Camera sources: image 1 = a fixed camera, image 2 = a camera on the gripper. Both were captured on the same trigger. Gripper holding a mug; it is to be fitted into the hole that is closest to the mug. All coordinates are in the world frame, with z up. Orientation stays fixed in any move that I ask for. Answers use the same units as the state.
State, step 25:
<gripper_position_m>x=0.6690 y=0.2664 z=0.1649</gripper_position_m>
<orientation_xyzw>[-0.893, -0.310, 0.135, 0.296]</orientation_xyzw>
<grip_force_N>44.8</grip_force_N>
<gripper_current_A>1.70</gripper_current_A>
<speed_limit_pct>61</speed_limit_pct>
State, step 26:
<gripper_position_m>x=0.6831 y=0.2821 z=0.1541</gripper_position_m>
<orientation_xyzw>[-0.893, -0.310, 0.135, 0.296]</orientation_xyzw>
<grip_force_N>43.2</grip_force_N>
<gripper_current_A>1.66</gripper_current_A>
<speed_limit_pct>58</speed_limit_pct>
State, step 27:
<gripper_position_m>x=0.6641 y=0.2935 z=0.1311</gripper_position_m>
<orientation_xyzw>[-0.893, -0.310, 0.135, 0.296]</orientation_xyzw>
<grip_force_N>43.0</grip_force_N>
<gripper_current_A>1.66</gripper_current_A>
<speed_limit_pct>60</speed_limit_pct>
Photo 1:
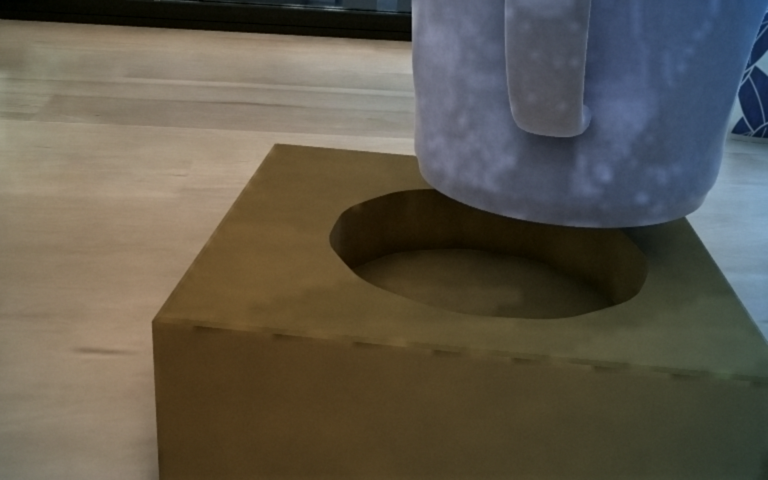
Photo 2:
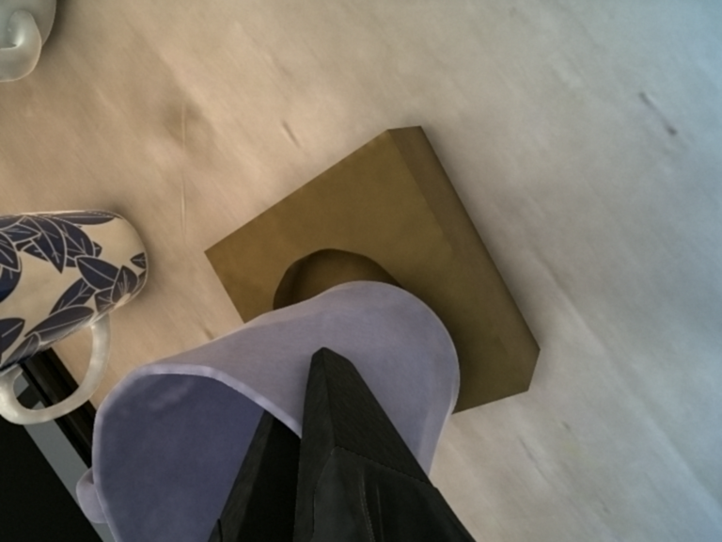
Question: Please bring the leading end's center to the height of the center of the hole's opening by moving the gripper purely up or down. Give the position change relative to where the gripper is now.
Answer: x=0.0000 y=0.0000 z=-0.0128
